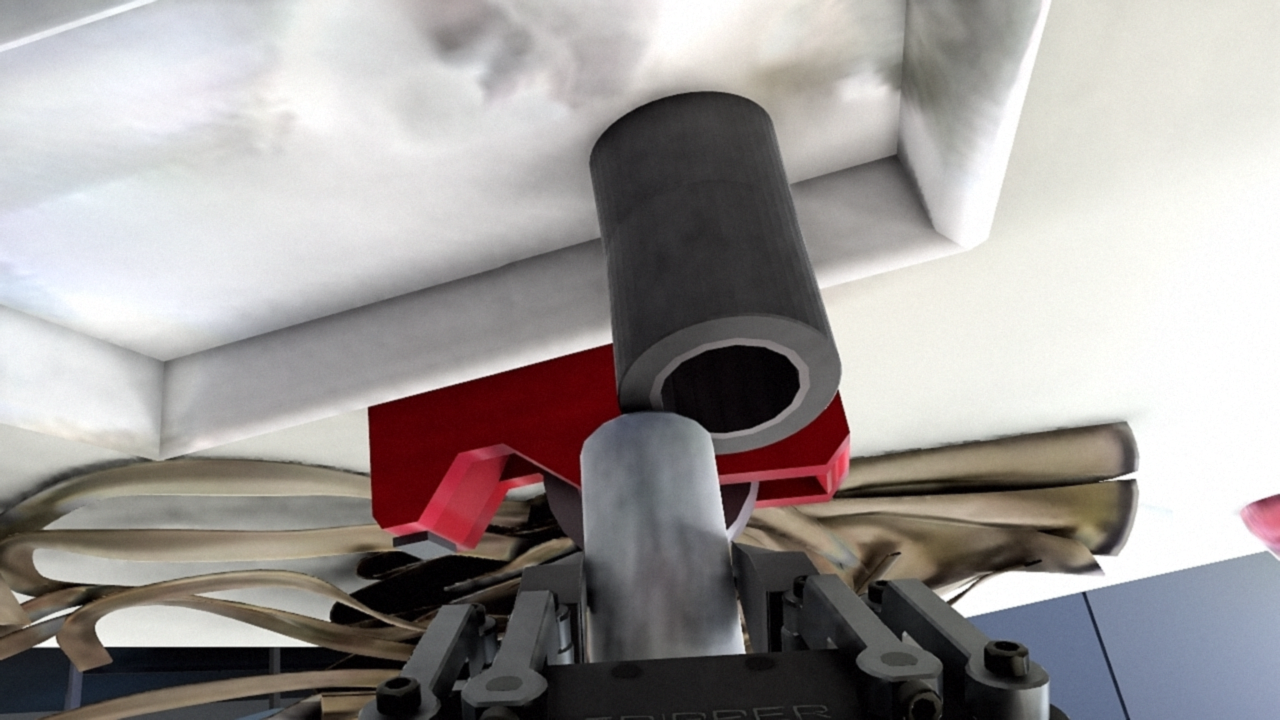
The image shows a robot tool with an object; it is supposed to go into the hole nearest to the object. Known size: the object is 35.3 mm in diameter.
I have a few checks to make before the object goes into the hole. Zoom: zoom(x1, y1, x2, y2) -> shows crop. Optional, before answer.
zoom(410, 180, 890, 660)
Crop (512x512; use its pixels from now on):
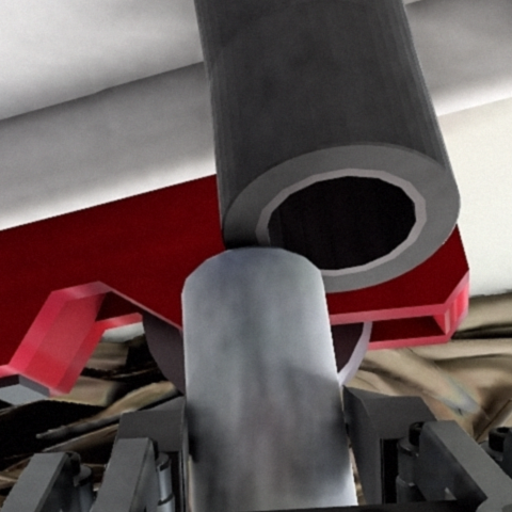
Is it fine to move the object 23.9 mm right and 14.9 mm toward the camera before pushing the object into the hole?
Yes. It's already straight, so go ahead.
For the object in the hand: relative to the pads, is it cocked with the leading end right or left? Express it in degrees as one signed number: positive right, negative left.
-1
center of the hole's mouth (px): [341, 225]
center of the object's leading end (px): [252, 282]
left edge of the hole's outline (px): [266, 236]
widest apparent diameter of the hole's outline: 151 px
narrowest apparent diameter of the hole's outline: 91 px
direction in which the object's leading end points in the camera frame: [-0.08, -0.78, 0.62]
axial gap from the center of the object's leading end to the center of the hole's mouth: 2.3 mm
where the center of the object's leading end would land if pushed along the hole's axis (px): [251, 274]
